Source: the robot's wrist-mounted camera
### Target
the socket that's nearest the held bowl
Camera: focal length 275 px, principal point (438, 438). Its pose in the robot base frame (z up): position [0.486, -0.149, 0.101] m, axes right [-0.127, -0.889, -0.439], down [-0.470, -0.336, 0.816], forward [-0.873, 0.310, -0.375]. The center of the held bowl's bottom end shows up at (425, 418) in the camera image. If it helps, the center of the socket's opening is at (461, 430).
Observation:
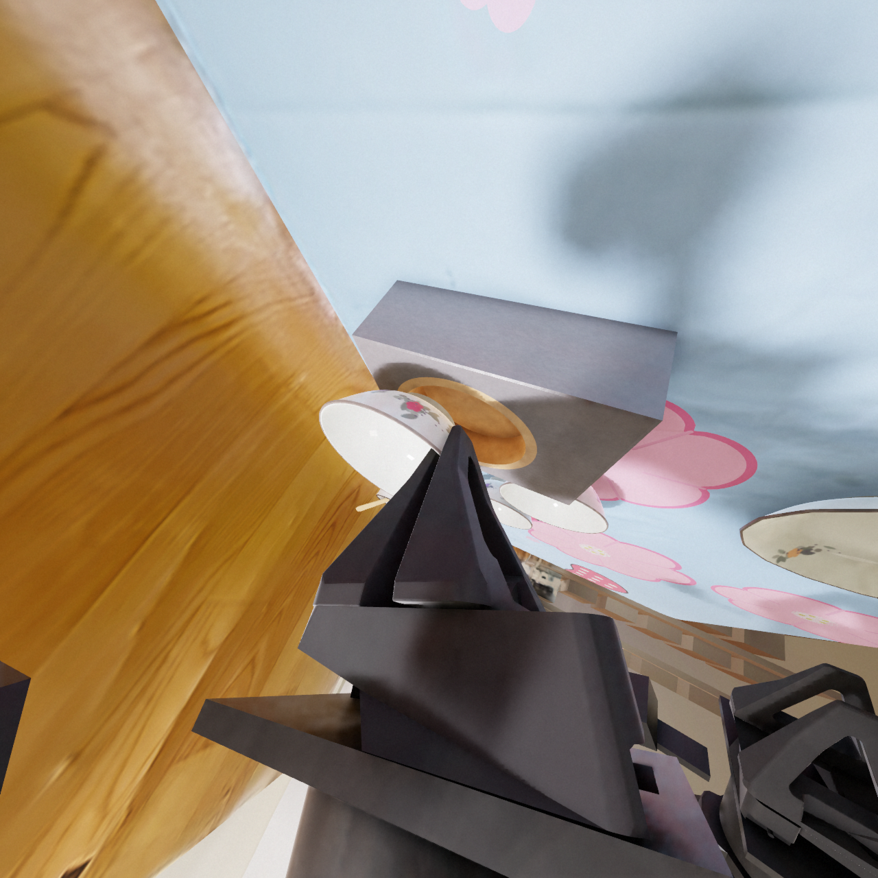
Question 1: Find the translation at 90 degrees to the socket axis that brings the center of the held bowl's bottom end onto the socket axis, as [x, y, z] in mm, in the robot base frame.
[-9.5, -20.4, 0.0]
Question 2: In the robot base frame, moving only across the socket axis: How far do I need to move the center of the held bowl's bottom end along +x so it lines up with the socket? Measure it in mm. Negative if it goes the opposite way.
-10
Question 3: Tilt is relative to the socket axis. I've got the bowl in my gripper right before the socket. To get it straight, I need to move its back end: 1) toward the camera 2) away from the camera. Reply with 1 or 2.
2
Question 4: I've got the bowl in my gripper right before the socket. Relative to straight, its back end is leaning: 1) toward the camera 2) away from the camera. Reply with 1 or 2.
1
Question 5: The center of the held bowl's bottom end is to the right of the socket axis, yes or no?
No
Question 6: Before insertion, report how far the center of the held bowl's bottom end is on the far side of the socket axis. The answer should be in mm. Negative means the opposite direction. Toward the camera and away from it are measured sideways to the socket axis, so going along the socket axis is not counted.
-2
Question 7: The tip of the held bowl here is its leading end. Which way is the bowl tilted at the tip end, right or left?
Right
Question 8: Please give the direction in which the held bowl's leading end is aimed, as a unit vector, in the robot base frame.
[-0.16, -0.01, -0.99]
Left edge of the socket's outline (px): (405, 399)
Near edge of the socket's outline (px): (483, 401)
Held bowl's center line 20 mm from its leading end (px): (408, 443)
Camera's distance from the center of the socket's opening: 16.9 cm
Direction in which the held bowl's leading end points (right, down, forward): [0.46, -0.73, 0.51]
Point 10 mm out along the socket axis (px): (454, 443)
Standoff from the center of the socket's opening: 6 mm
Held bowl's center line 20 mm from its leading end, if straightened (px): (409, 446)
